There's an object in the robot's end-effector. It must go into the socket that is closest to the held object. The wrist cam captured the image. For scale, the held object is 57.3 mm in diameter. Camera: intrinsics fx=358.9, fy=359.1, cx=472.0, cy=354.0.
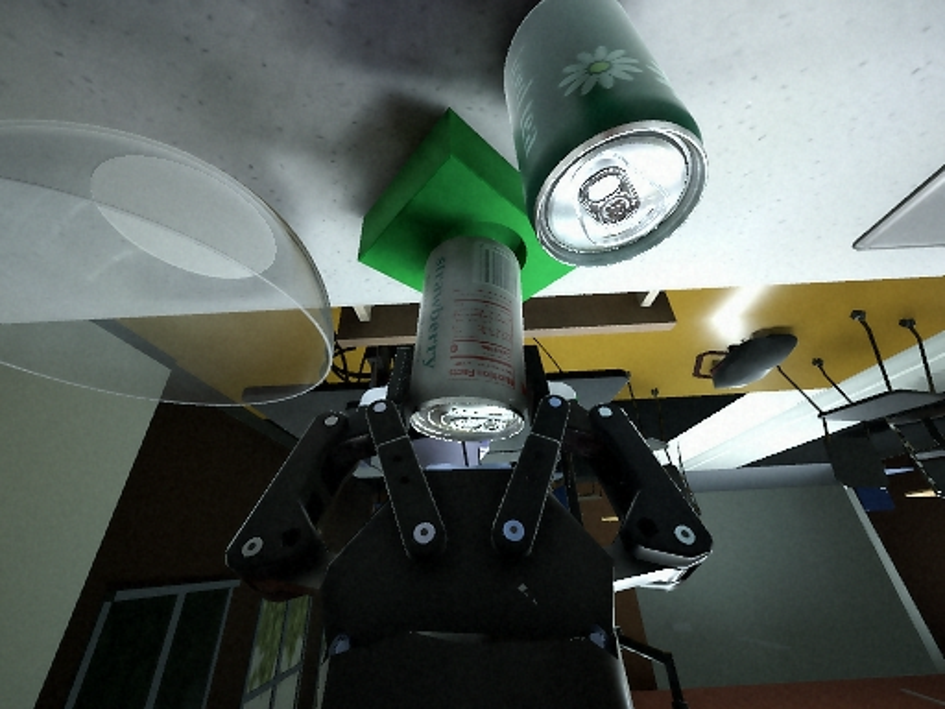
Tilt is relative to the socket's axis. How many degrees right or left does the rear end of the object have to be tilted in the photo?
4° right.
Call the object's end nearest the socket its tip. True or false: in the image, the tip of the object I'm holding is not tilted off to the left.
True
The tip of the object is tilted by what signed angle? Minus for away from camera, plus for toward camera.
-2°
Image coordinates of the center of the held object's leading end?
[472, 263]
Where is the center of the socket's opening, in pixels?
[480, 259]
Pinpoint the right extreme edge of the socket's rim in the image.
[527, 255]
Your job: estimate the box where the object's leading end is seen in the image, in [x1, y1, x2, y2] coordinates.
[434, 232, 510, 288]
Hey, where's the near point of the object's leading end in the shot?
[470, 232]
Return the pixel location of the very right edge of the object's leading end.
[511, 262]
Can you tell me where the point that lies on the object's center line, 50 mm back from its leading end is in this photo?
[470, 329]
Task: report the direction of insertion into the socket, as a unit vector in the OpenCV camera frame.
[-0.05, -0.87, 0.49]
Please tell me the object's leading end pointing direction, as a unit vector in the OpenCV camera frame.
[0.03, -0.86, 0.51]
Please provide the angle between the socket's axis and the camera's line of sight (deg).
46°
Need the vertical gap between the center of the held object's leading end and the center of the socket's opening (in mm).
3.6 mm
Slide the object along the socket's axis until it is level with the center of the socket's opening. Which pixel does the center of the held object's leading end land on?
[472, 258]
